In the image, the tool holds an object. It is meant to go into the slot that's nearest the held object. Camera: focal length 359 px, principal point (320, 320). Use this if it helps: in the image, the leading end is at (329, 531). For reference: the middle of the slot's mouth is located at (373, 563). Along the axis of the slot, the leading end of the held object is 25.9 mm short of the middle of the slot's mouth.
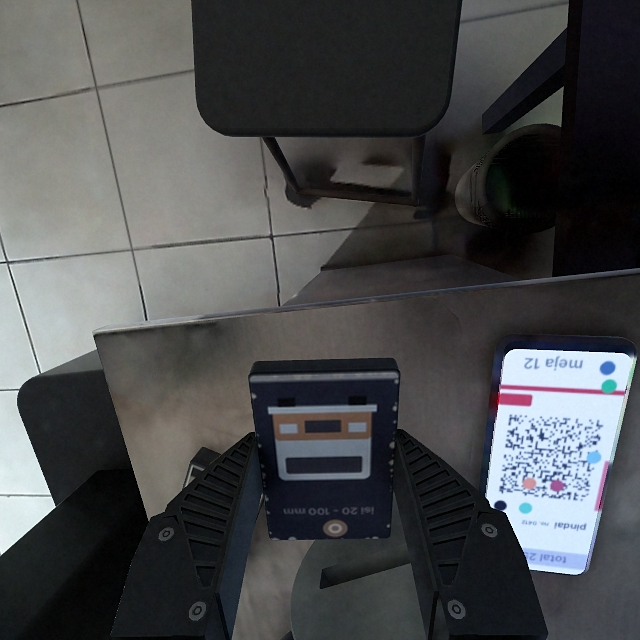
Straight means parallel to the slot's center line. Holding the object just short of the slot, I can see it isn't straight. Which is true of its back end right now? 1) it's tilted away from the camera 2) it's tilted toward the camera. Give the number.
2
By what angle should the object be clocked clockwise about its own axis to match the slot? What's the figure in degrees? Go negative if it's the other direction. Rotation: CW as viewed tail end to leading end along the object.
+6
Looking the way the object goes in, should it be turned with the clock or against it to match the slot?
With it
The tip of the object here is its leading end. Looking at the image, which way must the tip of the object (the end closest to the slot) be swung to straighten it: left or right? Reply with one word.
right
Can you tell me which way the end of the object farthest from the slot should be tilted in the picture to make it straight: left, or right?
Left
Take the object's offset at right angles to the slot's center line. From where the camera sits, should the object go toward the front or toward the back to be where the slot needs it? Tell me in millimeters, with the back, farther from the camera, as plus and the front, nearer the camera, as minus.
-4.4 mm
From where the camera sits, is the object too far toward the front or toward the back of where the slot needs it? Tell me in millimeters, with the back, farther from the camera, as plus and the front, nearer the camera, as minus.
+4.4 mm
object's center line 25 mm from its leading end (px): (328, 495)
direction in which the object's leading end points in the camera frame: [0.03, 0.92, 0.39]
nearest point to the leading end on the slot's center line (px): (349, 523)
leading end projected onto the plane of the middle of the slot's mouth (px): (353, 571)
